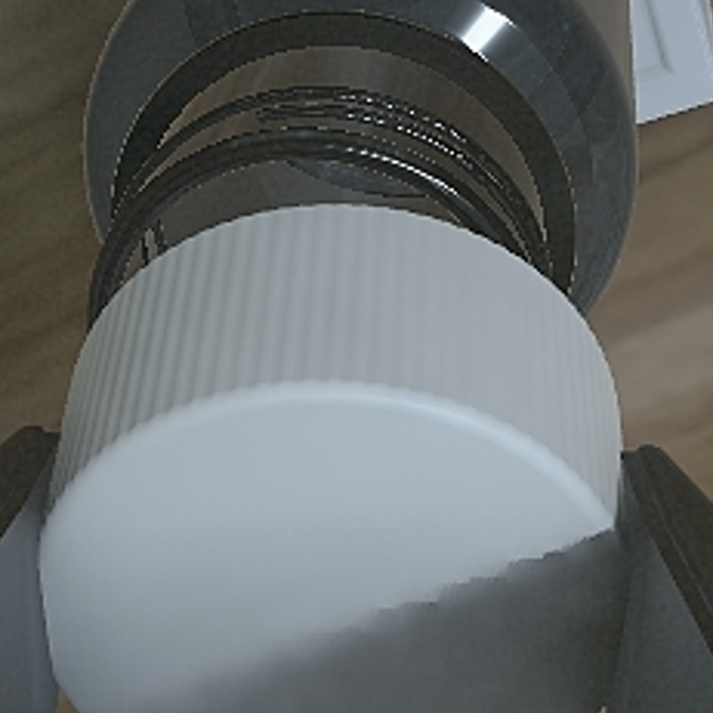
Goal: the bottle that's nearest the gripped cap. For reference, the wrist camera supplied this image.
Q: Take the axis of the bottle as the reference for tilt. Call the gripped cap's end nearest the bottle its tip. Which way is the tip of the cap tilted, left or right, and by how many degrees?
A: Left, 5 degrees
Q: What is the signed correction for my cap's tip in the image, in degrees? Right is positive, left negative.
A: 5°
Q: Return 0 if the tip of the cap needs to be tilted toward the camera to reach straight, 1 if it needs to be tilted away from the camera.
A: 1
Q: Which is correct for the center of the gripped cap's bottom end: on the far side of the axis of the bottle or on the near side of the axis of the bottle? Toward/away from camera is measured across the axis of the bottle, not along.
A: Far side
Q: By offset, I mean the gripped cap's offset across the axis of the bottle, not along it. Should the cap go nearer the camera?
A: Yes
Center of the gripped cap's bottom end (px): (342, 438)
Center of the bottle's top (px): (313, 355)
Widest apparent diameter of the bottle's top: 467 px
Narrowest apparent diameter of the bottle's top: 404 px
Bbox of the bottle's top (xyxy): [84, 133, 548, 545]
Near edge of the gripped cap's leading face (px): (399, 207)
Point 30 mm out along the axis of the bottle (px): (250, 613)
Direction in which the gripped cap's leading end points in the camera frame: [0.04, -0.69, 0.72]
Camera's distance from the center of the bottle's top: 13.1 cm
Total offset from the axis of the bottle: 0.003 m
